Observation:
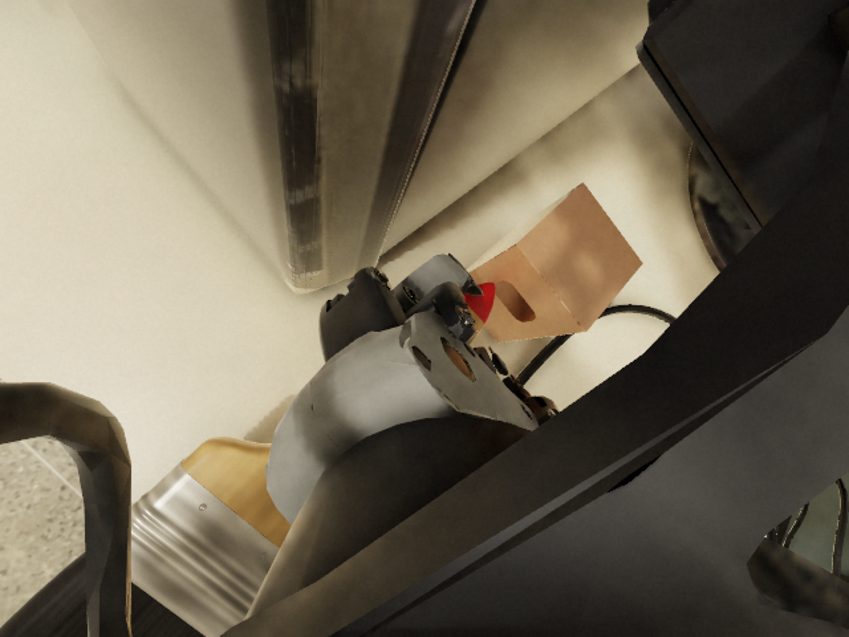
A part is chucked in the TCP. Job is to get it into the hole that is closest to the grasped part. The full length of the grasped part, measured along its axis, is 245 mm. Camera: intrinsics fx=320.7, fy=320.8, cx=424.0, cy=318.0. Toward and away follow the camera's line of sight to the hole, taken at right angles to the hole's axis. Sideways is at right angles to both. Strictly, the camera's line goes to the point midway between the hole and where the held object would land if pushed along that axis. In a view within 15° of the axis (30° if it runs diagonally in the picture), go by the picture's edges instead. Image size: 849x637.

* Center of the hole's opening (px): (513, 302)
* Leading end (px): (492, 284)
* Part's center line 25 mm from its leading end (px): (467, 313)
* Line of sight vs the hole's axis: 58 deg
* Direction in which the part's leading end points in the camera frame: [0.64, -0.69, 0.33]
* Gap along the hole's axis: 0.9 mm
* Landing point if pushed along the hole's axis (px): (493, 283)
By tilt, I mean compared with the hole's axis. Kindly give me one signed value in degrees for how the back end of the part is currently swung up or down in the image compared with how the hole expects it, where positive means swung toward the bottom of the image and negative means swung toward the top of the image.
+5°
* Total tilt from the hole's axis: 5 deg
